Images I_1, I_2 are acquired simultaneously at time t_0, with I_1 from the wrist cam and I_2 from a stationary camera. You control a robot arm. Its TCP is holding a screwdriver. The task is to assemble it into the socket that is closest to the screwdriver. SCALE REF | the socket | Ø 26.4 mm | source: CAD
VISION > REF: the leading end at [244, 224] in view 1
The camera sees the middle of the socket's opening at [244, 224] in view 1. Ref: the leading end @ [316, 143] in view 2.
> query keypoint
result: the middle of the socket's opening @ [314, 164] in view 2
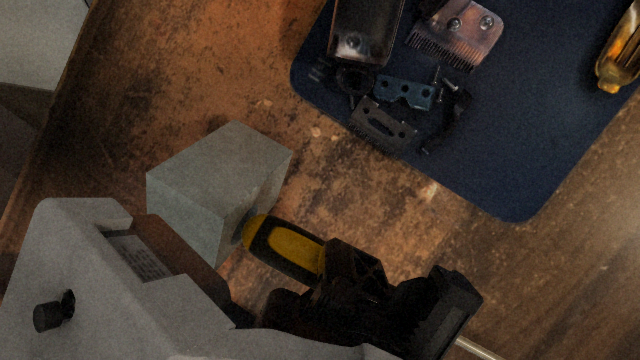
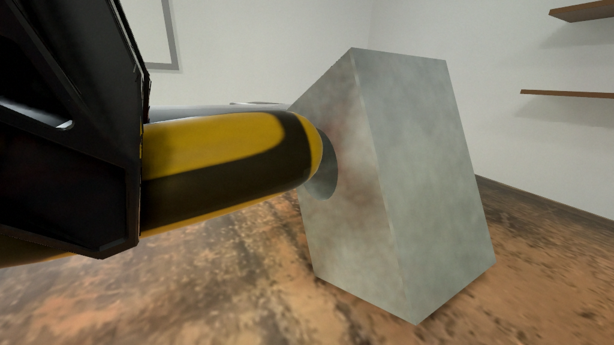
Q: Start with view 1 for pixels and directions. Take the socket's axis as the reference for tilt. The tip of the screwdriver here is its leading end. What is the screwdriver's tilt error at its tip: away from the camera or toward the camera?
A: The tip is off by 4° toward the camera.
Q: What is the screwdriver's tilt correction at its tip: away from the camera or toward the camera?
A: The tip needs 4° away from the camera.
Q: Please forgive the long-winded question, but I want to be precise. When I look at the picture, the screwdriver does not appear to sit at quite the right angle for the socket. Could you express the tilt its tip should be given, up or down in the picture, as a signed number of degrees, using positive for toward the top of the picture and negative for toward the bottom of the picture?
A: +2°
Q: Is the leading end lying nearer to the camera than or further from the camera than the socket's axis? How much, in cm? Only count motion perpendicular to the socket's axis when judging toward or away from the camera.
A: nearer, 0.98 cm
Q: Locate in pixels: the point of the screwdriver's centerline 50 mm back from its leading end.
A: [326, 269]
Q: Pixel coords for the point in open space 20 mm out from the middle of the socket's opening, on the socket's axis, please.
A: [274, 242]
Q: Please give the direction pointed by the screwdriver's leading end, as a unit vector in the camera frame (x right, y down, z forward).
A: [-0.88, -0.47, 0.03]
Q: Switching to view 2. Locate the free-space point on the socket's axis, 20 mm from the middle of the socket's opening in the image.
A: [261, 174]
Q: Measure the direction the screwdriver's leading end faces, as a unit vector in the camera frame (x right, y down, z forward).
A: [0.85, -0.24, 0.46]
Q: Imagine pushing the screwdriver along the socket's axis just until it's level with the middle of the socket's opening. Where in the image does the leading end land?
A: [322, 142]
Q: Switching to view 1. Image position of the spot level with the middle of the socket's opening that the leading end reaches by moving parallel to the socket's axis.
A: [241, 222]
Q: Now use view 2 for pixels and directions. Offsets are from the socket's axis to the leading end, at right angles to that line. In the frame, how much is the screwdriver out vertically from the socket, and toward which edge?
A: 7.1 mm, toward the top edge
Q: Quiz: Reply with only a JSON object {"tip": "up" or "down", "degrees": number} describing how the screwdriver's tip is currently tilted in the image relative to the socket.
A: {"tip": "up", "degrees": 5}
